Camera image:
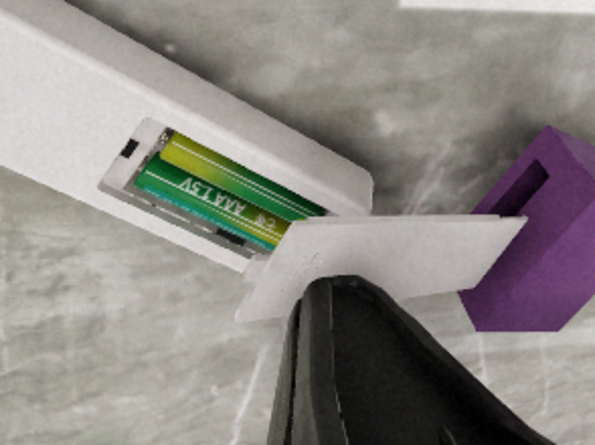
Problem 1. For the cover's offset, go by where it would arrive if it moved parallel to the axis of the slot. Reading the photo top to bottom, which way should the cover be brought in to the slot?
Toward the top

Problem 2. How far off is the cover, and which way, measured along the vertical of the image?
11.2 mm toward the bottom

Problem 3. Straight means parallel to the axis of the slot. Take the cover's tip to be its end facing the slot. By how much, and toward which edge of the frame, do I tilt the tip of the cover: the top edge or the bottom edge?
8.6° toward the bottom edge

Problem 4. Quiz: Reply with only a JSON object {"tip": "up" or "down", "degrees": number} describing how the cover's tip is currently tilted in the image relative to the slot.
{"tip": "up", "degrees": 8.6}

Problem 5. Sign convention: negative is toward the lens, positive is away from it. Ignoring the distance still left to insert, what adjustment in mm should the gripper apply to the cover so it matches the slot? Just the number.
2.8
